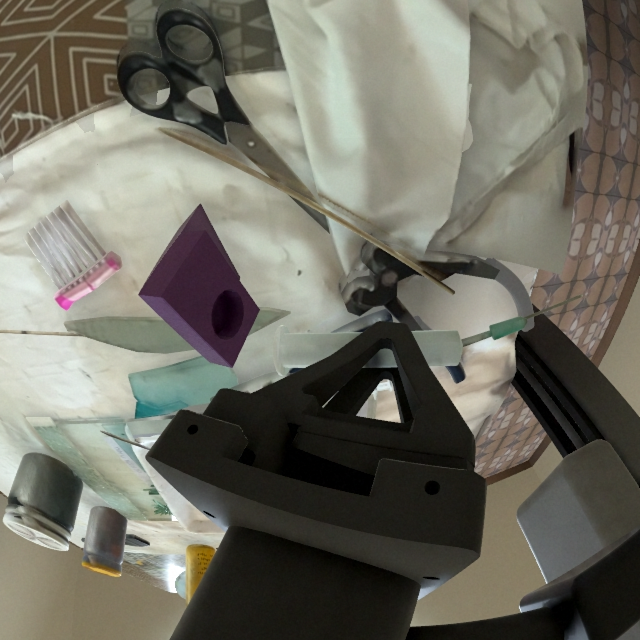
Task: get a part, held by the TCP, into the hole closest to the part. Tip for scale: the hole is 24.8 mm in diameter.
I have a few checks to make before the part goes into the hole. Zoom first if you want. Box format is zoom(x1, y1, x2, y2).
zoom(140, 190, 500, 550)
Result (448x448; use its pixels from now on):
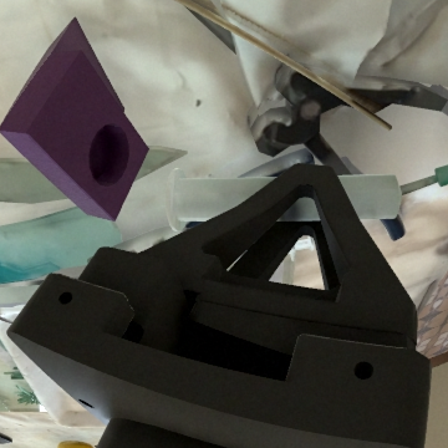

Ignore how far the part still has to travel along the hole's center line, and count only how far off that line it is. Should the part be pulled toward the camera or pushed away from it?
pulled

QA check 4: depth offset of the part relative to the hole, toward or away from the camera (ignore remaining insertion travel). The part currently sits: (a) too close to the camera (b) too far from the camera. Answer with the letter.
b

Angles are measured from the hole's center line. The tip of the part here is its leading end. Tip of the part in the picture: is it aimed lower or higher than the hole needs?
lower

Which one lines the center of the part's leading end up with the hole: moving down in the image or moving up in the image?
up

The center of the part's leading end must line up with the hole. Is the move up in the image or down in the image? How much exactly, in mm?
up, 12.9 mm

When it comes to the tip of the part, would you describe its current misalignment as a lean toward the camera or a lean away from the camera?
Toward

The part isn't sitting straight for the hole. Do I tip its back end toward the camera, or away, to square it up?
Toward

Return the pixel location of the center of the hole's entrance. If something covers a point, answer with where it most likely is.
(110, 155)

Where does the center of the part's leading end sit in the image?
(175, 199)

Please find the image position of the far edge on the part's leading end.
(185, 201)

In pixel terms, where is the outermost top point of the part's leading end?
(175, 168)

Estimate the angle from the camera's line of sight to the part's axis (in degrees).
71°

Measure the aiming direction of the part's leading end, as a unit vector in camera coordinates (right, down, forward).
[-0.98, 0.03, 0.21]

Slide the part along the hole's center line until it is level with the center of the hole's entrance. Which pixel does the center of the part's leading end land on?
(117, 188)

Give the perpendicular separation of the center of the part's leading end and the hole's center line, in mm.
15.4 mm
